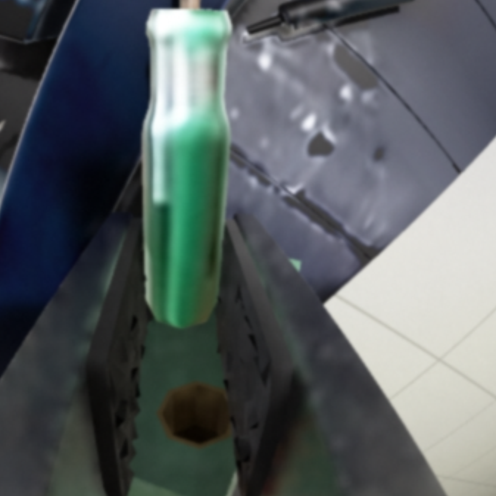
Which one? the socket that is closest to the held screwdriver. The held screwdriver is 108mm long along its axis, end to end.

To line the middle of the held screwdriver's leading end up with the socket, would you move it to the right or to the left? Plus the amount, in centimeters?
0.42 cm right

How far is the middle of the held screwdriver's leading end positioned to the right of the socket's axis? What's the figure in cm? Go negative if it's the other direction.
-0.42

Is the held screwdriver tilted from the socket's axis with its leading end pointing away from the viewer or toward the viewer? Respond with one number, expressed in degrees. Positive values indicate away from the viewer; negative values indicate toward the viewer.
1.5

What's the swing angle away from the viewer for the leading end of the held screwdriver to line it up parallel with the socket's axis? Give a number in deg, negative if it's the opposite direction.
-1.5

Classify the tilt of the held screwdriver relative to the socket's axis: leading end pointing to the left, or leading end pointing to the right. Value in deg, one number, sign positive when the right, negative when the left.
-1.6

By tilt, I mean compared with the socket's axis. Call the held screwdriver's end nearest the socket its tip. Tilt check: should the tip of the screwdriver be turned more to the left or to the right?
right

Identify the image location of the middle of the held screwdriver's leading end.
(181, 308)

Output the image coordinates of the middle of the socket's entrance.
(198, 412)

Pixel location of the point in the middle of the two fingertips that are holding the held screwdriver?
(181, 274)

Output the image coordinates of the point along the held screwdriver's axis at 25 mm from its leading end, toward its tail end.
(184, 195)

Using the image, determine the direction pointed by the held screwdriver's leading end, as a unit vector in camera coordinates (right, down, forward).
[-0.02, 0.77, 0.64]

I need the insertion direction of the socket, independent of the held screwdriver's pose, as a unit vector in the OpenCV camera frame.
[0.01, 0.78, 0.62]

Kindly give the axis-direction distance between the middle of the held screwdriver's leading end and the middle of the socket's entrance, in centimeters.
3.71

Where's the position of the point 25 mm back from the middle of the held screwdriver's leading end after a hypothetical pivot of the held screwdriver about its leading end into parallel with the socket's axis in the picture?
(180, 193)

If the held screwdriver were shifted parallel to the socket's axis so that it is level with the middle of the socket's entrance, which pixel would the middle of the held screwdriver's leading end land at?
(182, 412)
